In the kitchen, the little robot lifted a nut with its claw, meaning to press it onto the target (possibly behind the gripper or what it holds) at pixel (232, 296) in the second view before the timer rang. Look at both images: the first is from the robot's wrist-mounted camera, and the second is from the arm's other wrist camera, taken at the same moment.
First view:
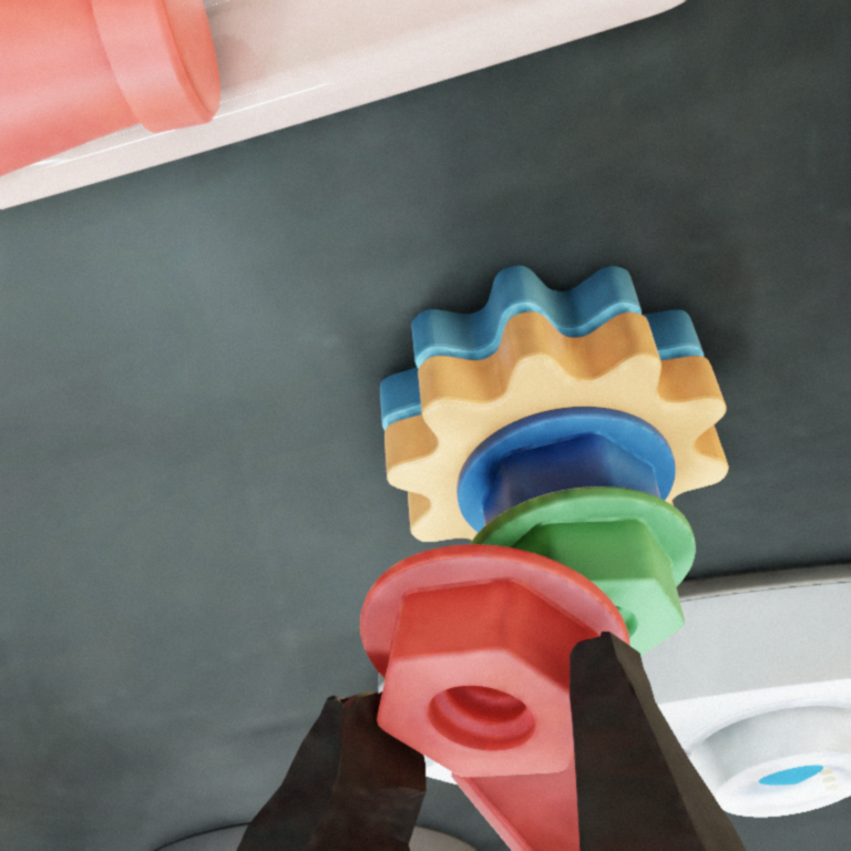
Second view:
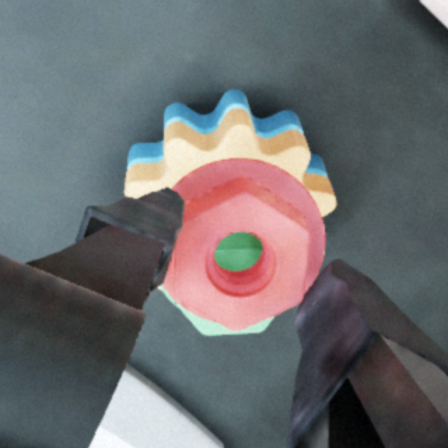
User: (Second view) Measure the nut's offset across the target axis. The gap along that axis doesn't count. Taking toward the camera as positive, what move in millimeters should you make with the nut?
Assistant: -18 mm
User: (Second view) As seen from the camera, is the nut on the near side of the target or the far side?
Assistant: near
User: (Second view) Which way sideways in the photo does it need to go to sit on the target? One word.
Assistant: left
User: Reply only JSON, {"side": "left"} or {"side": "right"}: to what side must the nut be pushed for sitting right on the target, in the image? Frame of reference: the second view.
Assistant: {"side": "left"}
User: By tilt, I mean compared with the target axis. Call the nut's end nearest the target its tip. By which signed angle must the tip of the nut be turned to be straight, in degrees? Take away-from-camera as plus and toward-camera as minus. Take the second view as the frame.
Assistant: -16.3°
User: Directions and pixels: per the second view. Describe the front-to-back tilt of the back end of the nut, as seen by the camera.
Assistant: Leaning toward the camera
